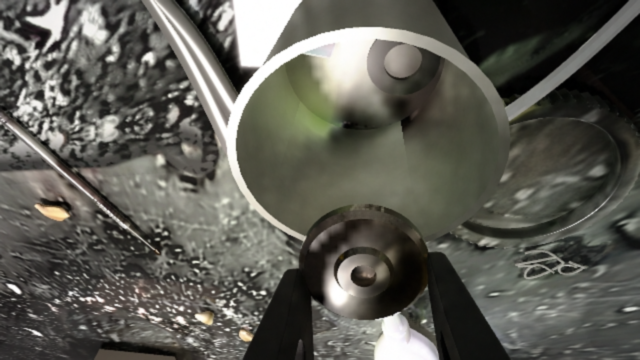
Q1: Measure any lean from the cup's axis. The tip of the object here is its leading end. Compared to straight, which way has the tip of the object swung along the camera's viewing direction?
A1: Away from the camera
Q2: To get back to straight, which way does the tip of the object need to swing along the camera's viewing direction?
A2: Toward the camera
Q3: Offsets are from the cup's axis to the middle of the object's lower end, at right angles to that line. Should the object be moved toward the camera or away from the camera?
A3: toward the camera
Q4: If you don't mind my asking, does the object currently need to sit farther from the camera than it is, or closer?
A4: closer
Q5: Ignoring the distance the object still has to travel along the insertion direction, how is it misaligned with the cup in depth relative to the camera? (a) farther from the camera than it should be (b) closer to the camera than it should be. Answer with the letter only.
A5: a
